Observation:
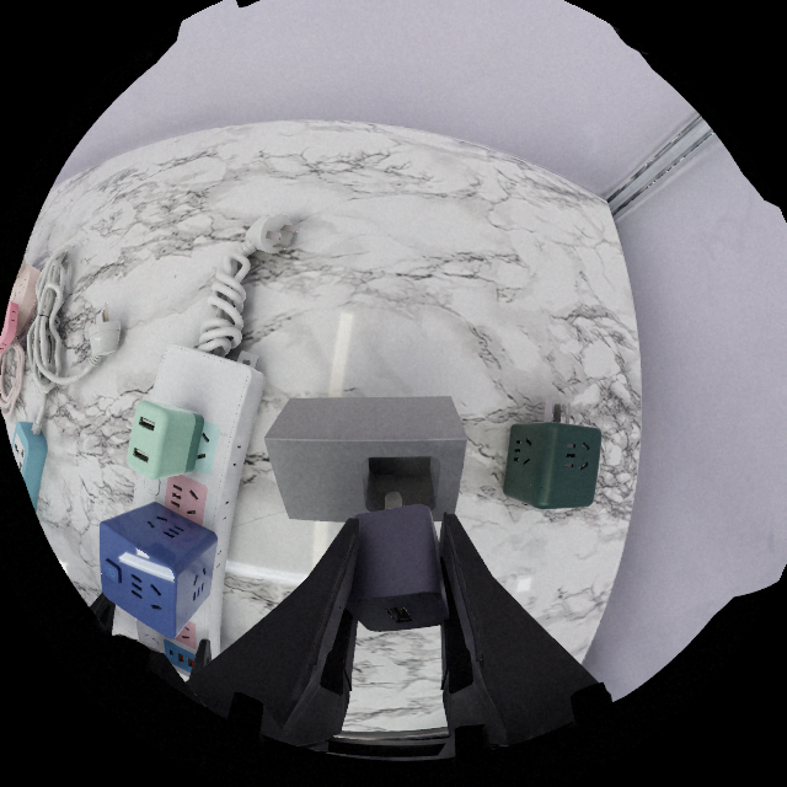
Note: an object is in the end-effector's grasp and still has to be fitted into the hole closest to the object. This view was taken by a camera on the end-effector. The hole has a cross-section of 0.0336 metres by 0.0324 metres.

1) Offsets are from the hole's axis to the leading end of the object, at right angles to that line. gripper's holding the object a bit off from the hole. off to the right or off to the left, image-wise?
to the left

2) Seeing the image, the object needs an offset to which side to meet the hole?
The right

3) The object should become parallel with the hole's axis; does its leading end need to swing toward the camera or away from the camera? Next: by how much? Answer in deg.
0°

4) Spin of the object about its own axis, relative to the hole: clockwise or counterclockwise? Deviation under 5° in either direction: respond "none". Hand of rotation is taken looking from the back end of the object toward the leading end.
counterclockwise

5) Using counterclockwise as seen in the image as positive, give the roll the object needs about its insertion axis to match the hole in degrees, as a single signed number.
-14

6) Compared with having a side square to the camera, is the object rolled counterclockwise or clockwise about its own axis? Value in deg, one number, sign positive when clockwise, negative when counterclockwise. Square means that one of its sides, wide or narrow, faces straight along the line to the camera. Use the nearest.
-13

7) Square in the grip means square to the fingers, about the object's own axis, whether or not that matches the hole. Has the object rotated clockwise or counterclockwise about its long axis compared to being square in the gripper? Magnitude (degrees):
counterclockwise, 14°

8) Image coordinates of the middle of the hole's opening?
[401, 487]

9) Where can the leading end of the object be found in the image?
[397, 503]

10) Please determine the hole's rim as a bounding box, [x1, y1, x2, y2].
[360, 455, 441, 513]

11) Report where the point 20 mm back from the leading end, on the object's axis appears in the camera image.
[397, 542]

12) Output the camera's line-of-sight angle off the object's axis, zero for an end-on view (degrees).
46°

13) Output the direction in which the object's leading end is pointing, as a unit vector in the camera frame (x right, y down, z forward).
[-0.01, -0.42, 0.91]

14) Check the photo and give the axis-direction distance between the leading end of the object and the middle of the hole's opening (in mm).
8.9 mm

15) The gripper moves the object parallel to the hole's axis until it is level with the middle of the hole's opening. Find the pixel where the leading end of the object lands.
[396, 488]
